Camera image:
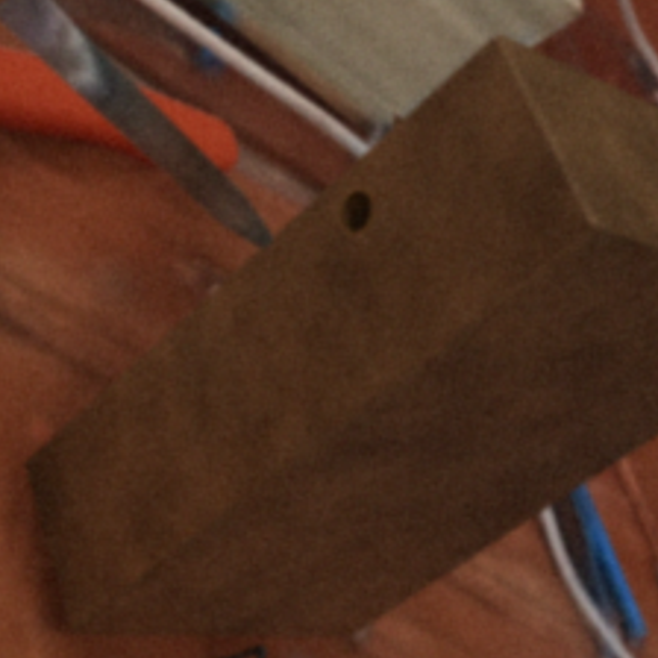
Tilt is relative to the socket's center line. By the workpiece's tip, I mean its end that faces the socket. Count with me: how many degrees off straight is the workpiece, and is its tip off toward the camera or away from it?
19 degrees, away from the camera.
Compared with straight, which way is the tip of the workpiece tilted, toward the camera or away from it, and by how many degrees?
Away from the camera, 19°
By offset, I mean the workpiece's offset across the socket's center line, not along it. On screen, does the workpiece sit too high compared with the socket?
No
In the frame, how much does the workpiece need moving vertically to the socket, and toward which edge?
6.2 mm, toward the top edge
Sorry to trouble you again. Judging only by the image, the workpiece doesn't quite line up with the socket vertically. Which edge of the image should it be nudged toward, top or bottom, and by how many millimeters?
Top, 6.2 mm
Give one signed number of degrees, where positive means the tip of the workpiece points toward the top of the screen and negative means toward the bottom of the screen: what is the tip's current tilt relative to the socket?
-14
